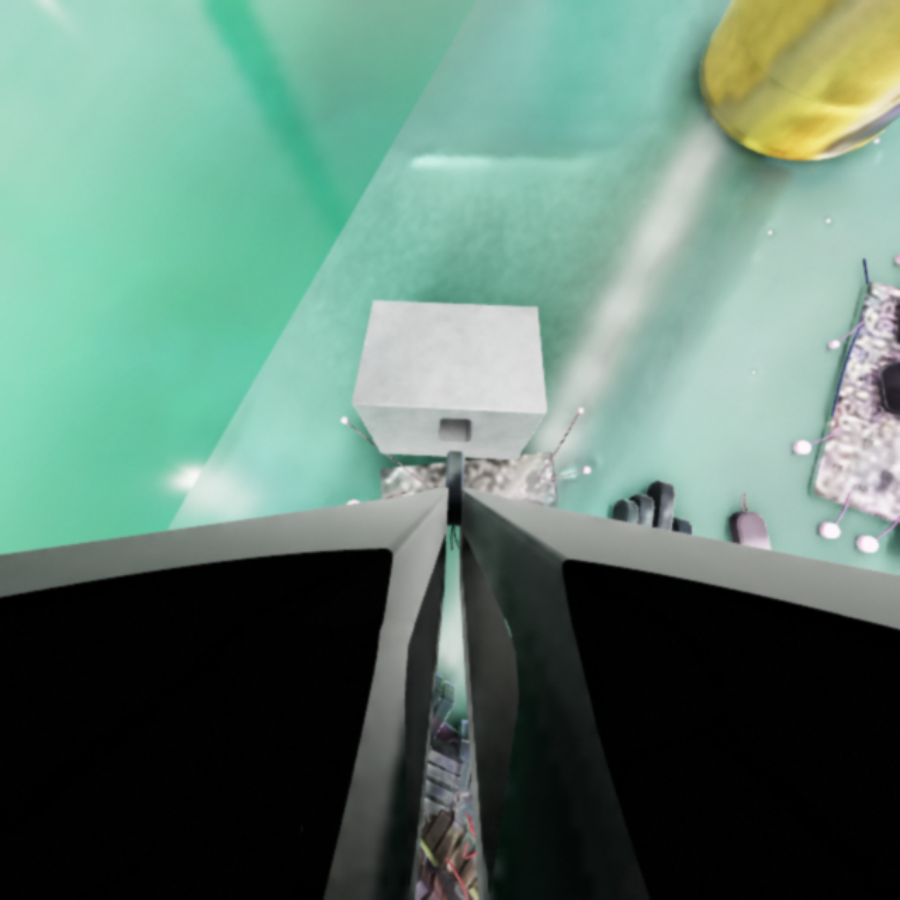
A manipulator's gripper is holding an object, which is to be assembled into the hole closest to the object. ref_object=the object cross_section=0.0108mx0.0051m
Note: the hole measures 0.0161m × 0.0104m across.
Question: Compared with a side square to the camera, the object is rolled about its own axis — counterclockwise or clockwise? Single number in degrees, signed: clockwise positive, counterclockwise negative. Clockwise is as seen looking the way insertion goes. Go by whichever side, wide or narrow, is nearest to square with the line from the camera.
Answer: 1

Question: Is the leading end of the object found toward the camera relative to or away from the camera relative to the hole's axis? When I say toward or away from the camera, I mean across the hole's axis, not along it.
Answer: toward

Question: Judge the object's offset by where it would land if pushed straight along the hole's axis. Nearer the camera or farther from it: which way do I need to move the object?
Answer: Farther from it.

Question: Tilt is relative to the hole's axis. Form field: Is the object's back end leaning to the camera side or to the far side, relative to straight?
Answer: The back end leans 17° to the far side.

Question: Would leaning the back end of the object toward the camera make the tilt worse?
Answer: No

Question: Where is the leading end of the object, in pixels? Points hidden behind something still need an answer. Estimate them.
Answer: x=455, y=450

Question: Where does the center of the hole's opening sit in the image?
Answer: x=455, y=431

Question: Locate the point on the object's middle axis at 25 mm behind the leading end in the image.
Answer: x=453, y=537

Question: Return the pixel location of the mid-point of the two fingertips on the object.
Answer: x=454, y=508

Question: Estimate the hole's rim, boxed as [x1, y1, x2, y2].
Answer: [437, 418, 473, 442]

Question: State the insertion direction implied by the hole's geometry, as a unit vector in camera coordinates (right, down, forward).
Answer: [0.05, -0.92, 0.39]

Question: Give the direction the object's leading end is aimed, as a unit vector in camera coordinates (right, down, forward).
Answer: [0.03, -0.99, 0.10]

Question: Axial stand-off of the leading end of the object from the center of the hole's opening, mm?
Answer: 7.3 mm

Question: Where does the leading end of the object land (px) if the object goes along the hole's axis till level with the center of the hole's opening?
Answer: x=456, y=428

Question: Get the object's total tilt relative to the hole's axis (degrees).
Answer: 17°
